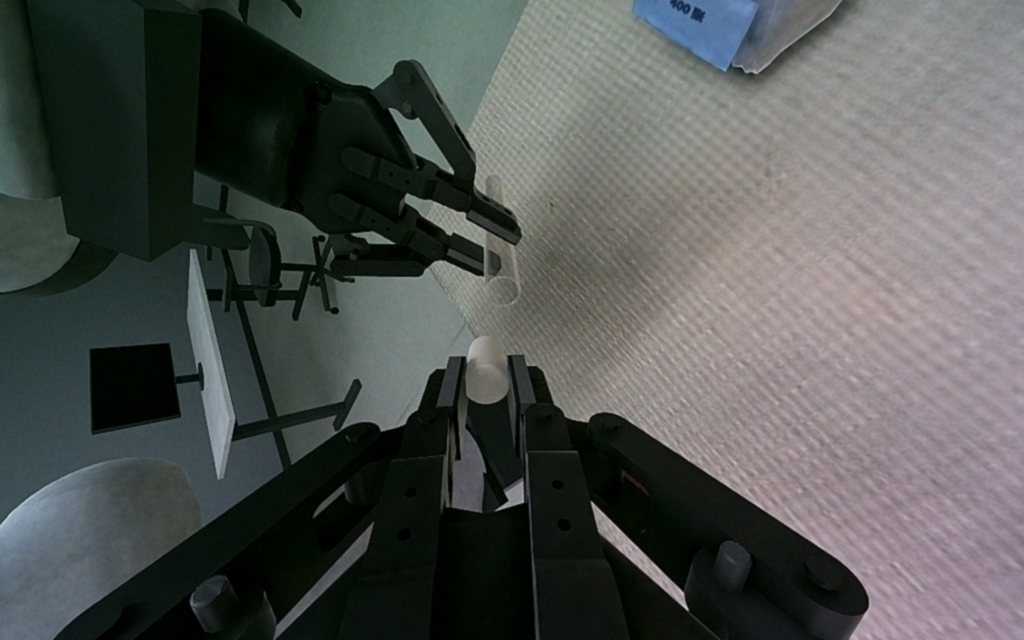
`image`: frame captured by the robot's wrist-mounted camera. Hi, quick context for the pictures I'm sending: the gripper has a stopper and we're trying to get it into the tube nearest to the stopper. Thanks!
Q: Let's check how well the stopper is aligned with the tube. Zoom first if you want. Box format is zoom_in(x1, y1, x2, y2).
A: zoom_in(390, 230, 600, 440)
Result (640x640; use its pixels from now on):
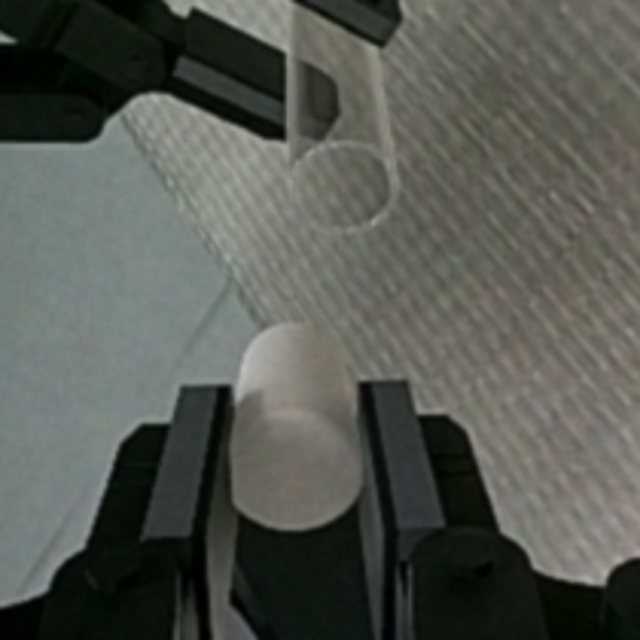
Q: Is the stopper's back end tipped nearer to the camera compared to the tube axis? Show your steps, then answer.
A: If it were straight, the stopper would be seen about 43° from end-on
It's seen about 29° from end-on
Its back end leans 43 - 29 = 14° nearer to the camera, so its leading end points further from the camera
Answer: Yes
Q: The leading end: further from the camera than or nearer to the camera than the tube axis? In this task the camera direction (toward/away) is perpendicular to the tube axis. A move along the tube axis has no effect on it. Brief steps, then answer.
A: Leading end at (294, 365), tube at (343, 190)
Gap along the axis ≈ 34.4 mm
Pushed straight in, it lands at (292, 237)
Its miss has a component of 44.6 px further from the camera
Scale that way ≈ 4.47 px/mm
Offset = 44.6 / 4.47 = 10.0 mm
Answer: Further
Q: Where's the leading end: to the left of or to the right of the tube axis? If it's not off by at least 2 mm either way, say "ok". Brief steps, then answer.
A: Leading end at (294, 365), tube at (343, 190)
Gap along the axis ≈ 34.4 mm
Pushed straight in, it lands at (292, 237)
Its miss has a component of 53.3 px to the left
Scale that way ≈ 5.46 px/mm
Offset = 53.3 / 5.46 = 9.8 mm
Answer: Left
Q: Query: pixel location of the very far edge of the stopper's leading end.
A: (296, 408)
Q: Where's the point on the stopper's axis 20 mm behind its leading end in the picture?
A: (293, 434)
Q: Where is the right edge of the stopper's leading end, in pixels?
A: (345, 362)
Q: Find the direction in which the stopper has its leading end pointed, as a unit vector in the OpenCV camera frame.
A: [-0.07, -0.41, 0.91]
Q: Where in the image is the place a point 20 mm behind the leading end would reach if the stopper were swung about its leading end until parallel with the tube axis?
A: (295, 460)
